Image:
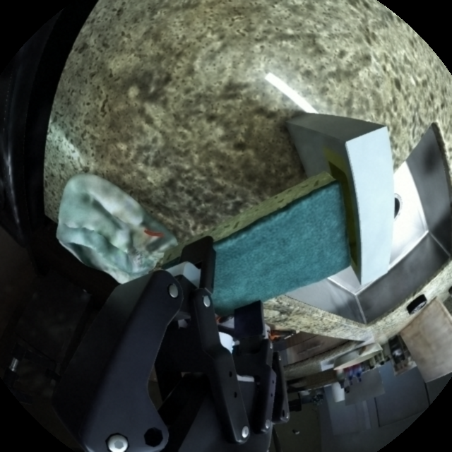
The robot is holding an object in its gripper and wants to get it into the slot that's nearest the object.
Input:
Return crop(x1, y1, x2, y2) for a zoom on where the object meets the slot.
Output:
crop(180, 90, 420, 330)
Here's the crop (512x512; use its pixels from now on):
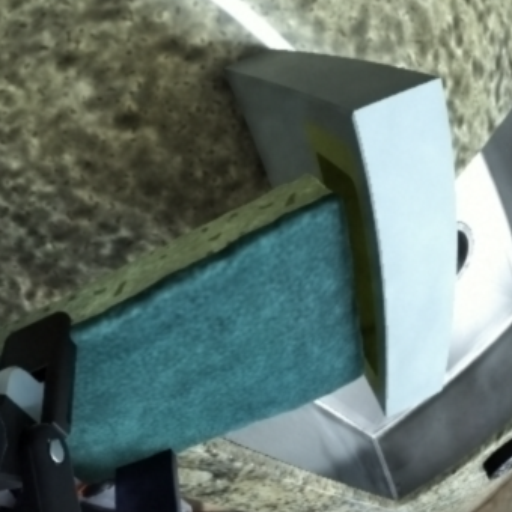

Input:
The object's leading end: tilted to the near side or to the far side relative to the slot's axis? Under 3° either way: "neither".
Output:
neither

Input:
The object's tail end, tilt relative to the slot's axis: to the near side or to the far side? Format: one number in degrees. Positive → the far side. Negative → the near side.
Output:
-2

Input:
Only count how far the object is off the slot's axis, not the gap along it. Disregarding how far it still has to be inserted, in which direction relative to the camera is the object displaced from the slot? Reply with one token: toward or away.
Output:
away

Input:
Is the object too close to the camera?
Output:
No.

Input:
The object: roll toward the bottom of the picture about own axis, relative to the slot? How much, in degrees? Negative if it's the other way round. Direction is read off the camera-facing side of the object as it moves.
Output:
0

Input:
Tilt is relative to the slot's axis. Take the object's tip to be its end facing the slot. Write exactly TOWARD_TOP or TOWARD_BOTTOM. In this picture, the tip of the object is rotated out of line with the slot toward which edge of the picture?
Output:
TOWARD_TOP
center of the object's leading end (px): [348, 282]
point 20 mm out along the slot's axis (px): [296, 302]
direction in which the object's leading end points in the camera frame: [0.86, -0.43, -0.28]
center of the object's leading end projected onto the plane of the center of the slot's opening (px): [353, 279]
